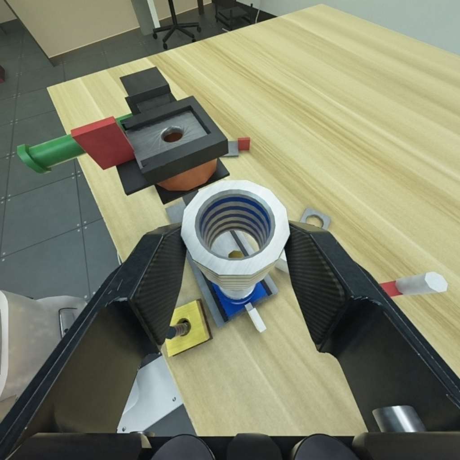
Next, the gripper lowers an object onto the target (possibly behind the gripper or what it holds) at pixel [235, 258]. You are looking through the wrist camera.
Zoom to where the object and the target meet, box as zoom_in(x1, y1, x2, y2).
zoom_in(180, 210, 280, 310)
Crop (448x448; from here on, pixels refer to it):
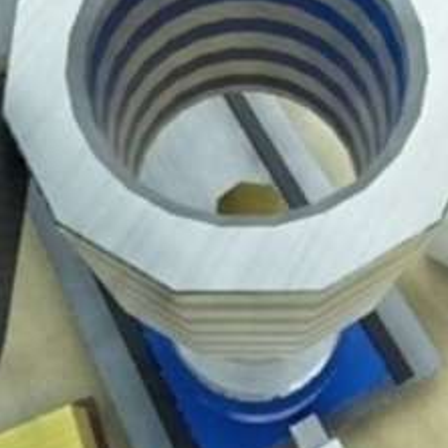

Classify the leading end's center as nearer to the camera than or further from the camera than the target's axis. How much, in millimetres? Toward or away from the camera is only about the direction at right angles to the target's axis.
Further, 0.3 mm

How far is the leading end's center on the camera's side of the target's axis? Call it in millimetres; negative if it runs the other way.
-0.3

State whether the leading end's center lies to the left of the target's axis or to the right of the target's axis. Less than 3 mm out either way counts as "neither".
neither
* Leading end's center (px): (247, 193)
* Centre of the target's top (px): (250, 216)
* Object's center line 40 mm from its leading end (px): (245, 70)
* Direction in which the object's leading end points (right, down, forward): [0.03, 0.43, 0.90]
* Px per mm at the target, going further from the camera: 6.1
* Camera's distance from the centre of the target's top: 12.7 cm
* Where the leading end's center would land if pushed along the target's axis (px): (247, 214)
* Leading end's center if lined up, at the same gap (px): (250, 195)
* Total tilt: 1 degree
